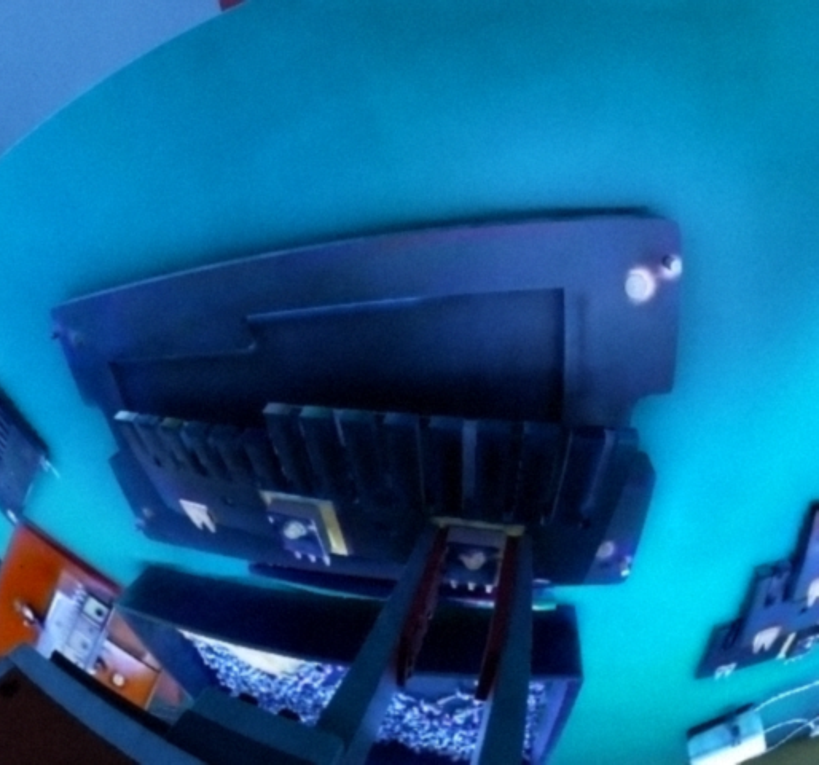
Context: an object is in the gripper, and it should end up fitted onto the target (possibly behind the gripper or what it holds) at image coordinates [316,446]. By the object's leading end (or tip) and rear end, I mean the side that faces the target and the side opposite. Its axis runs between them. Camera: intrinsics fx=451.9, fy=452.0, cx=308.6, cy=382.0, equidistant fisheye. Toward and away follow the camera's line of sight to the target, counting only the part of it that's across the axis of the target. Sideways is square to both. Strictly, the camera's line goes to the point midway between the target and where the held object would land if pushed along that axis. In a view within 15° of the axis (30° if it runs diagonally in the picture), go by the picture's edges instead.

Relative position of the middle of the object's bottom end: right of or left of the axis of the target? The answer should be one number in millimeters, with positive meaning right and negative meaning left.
12
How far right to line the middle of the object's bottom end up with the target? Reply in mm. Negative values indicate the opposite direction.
-12
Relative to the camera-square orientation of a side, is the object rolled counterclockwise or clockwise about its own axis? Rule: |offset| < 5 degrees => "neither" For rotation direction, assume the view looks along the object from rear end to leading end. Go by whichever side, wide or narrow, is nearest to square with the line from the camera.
Counterclockwise
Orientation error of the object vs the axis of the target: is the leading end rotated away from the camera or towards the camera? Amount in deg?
Towards, 11 degrees
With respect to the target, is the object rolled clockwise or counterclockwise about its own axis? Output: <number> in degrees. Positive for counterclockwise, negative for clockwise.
-3
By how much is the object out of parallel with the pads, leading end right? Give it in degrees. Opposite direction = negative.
0
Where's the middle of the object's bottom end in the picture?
[334, 491]
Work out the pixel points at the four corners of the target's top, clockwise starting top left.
[47, 308], [681, 217], [626, 584], [146, 539]
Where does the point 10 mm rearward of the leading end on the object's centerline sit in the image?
[322, 517]
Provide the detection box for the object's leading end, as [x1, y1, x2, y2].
[122, 403, 635, 578]
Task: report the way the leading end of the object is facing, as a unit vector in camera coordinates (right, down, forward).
[0.38, -0.59, 0.71]
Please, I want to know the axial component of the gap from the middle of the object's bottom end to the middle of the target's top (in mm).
13 mm
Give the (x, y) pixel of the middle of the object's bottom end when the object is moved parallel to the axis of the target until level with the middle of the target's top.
[348, 465]
